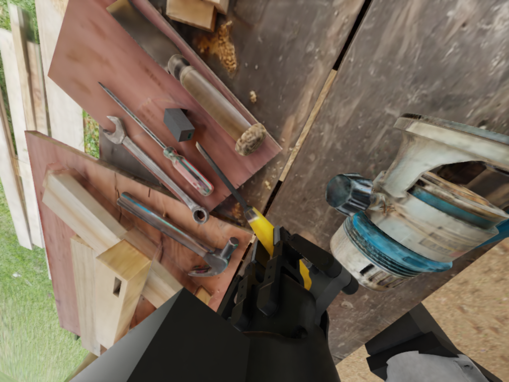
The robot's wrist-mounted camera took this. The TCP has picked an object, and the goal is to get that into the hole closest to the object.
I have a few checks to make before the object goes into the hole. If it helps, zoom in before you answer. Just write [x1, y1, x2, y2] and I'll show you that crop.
[130, 90, 230, 190]
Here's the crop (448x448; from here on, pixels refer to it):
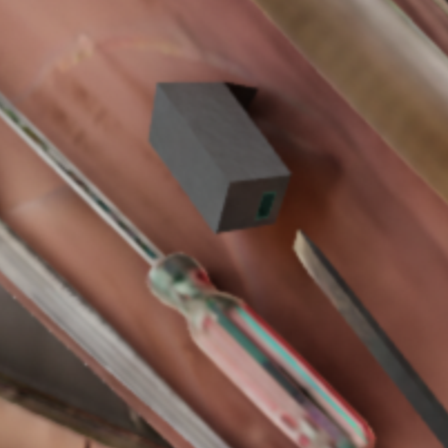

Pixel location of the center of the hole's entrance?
(265, 205)

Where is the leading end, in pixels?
(296, 238)

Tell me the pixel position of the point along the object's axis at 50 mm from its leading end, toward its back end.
(395, 364)

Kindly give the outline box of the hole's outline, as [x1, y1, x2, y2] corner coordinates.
[256, 193, 275, 218]

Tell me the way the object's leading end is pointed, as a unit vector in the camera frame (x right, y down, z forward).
[-0.62, -0.78, 0.10]

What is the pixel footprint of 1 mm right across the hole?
3.3

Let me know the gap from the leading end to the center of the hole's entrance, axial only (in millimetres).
15.6 mm

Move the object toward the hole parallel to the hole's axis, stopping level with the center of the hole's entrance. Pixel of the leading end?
(268, 199)

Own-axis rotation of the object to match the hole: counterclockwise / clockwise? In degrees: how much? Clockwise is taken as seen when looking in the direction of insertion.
Hard to tell from this view: probably between 29° clockwise and 2° counterclockwise. A closer look or another angle would help.

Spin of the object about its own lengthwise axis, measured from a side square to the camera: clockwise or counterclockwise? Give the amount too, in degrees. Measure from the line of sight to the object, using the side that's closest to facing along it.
Unclear from this view: somewhere between 58° clockwise and 27° clockwise. A closer look or another angle would help.

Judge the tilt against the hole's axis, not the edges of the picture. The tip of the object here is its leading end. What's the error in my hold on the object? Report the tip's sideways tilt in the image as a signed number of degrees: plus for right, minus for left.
-2°
